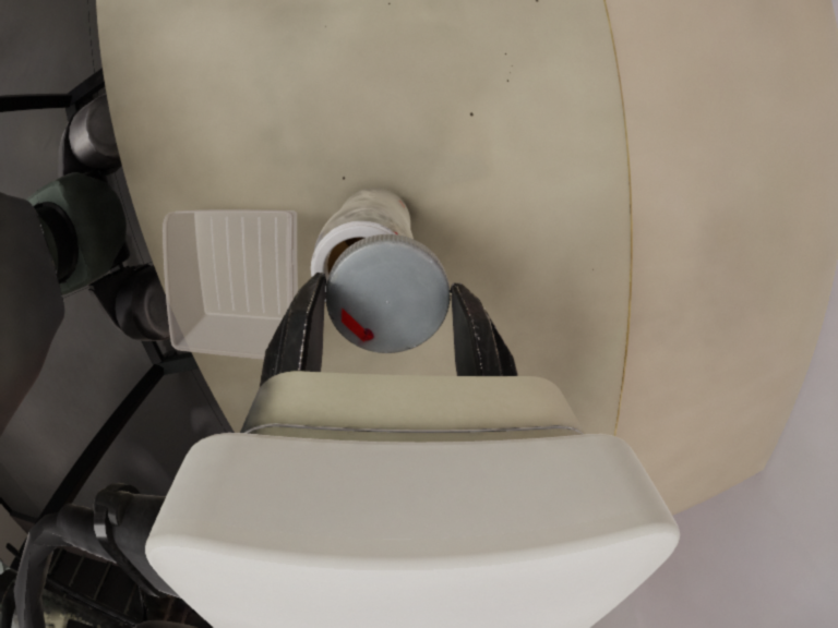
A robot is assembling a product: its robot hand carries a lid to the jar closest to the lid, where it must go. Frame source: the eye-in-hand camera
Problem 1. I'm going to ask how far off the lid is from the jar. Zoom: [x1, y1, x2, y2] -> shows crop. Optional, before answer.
[250, 180, 490, 420]
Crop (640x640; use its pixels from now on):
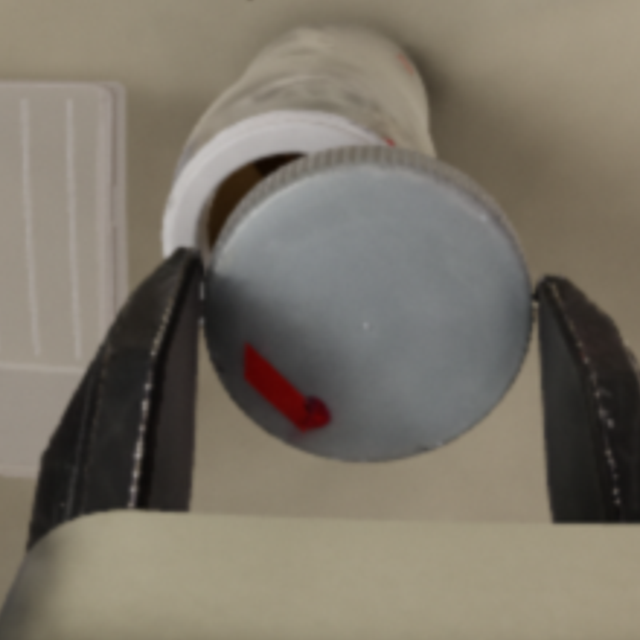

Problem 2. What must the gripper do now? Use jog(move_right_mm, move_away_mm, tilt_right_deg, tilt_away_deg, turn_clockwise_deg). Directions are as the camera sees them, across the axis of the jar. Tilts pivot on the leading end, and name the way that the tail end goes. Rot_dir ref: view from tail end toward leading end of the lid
jog(-13.3, -1.5, -1, -1, 0)

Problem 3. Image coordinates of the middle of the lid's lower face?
(367, 300)

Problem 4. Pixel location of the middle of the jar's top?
(293, 249)

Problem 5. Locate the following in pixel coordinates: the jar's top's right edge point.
(422, 271)

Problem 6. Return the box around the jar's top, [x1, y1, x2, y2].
[167, 122, 422, 367]

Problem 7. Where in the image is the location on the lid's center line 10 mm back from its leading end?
(367, 327)

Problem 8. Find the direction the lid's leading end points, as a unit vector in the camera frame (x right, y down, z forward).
[-0.07, -0.45, 0.89]

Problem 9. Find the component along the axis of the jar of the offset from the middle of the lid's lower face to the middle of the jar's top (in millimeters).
13.3

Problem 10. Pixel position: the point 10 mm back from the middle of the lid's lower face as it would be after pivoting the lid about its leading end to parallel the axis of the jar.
(366, 326)

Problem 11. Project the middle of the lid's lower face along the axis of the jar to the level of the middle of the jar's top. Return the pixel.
(369, 270)

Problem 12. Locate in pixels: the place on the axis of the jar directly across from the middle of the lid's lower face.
(285, 278)

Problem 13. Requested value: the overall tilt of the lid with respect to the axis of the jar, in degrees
1
